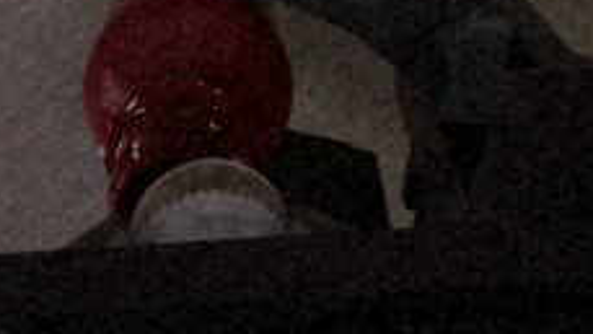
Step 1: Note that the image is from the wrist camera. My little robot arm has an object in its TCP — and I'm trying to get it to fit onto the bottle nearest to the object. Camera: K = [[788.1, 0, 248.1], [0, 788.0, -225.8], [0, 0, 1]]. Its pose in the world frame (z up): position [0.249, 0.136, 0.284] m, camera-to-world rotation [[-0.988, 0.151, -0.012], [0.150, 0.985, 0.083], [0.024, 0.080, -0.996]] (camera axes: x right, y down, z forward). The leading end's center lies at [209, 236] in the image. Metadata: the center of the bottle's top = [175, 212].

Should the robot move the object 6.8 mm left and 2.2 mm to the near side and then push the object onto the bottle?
No. Swing the object's back end 3° left, pivoting on its leading end. Then make that move, and guide it straight on.
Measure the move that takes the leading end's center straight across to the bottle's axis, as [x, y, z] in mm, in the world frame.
[6.2, -3.6, 0.0]
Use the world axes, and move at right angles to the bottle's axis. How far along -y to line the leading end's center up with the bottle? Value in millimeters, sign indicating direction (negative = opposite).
3.6
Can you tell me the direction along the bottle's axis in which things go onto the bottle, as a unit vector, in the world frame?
[0.00, 0.00, -1.00]
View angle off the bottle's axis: 34°
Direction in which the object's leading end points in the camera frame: [-0.09, -0.05, 0.99]
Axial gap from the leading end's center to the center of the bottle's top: 3.1 mm
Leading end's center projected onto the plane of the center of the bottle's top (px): [210, 225]
